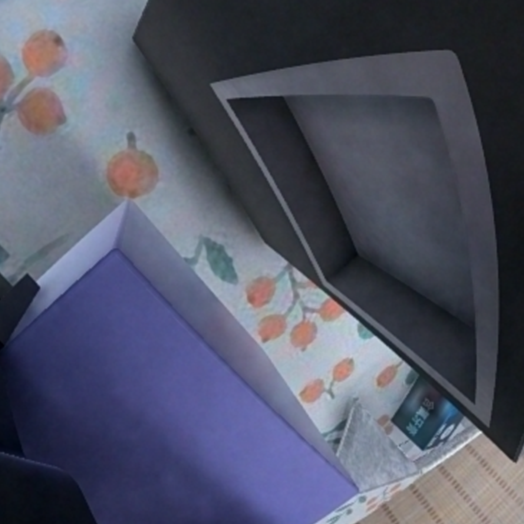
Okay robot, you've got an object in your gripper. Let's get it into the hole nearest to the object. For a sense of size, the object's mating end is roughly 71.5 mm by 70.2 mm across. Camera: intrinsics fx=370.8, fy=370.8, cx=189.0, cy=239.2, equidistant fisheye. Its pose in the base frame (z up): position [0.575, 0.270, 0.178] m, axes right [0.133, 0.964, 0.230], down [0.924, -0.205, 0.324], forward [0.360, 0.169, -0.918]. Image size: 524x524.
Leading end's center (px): (228, 324)
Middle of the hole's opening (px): (353, 236)
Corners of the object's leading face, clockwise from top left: (129, 196), (264, 349), (363, 491), (114, 241)
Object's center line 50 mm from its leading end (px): (80, 435)
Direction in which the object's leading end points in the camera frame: [0.76, -0.65, -0.02]
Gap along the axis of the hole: 36.7 mm
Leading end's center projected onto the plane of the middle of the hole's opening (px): (348, 233)
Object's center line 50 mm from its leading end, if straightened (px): (69, 426)
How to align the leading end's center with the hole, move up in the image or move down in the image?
Down
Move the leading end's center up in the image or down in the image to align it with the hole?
Down
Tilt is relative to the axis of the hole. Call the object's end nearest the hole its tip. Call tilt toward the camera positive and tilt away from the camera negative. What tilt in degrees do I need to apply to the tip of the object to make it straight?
-2.2°
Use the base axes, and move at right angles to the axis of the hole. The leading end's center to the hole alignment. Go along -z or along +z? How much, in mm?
+z, 2.0 mm
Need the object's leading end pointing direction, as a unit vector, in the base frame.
[-0.50, 0.86, -0.01]
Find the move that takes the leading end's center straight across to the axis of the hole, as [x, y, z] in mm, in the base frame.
[0.3, 0.2, 2.0]
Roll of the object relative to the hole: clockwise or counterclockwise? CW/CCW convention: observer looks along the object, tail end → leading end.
Counterclockwise
